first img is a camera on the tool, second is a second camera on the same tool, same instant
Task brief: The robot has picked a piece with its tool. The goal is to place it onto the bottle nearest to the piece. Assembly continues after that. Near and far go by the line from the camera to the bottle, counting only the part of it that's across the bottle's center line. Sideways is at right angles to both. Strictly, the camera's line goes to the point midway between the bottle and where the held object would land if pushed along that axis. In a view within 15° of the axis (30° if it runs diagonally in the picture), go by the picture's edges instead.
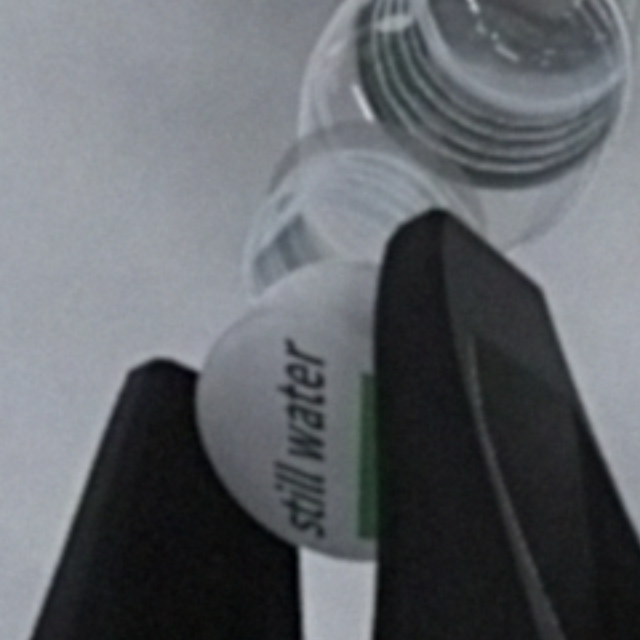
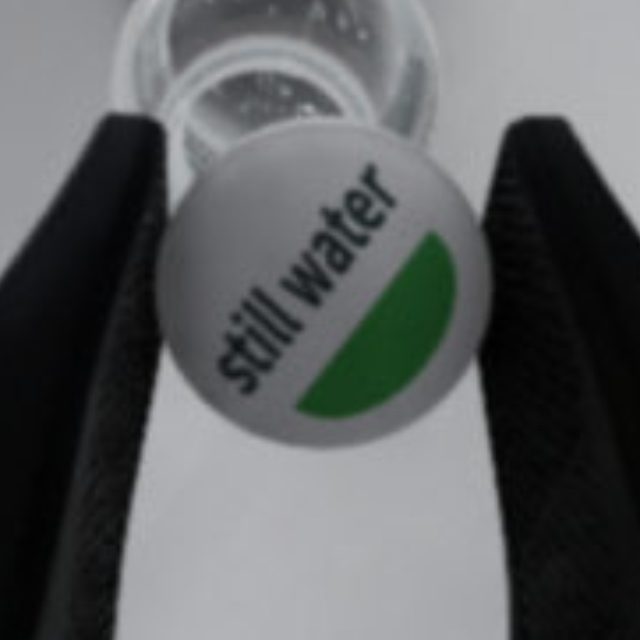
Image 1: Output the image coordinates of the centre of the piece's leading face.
(368, 390)

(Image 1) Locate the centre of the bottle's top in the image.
(329, 293)

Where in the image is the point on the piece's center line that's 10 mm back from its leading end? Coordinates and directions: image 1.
(330, 436)

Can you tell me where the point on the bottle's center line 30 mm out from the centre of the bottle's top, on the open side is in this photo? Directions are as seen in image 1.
(226, 444)

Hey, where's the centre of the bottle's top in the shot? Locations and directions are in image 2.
(263, 168)

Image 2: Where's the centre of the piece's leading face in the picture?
(322, 270)

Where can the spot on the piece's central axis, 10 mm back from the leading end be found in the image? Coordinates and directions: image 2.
(323, 288)

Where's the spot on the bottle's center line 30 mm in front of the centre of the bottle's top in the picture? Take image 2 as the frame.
(252, 237)

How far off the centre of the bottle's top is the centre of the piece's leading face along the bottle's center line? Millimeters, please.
14 mm

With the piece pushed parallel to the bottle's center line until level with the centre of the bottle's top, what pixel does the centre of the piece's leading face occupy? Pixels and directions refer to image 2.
(319, 234)

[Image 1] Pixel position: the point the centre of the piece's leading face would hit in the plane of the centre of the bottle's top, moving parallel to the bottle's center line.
(404, 323)

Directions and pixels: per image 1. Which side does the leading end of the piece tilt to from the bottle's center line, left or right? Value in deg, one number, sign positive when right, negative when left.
7

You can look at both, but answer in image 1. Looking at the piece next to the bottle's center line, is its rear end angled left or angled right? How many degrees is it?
Left, 7 deg

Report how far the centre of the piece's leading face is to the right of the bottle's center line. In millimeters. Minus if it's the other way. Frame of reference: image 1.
10

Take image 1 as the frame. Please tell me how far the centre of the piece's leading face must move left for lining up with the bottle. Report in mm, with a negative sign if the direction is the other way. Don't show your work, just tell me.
10

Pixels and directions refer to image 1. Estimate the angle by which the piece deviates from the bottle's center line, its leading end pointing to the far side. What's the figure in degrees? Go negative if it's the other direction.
3
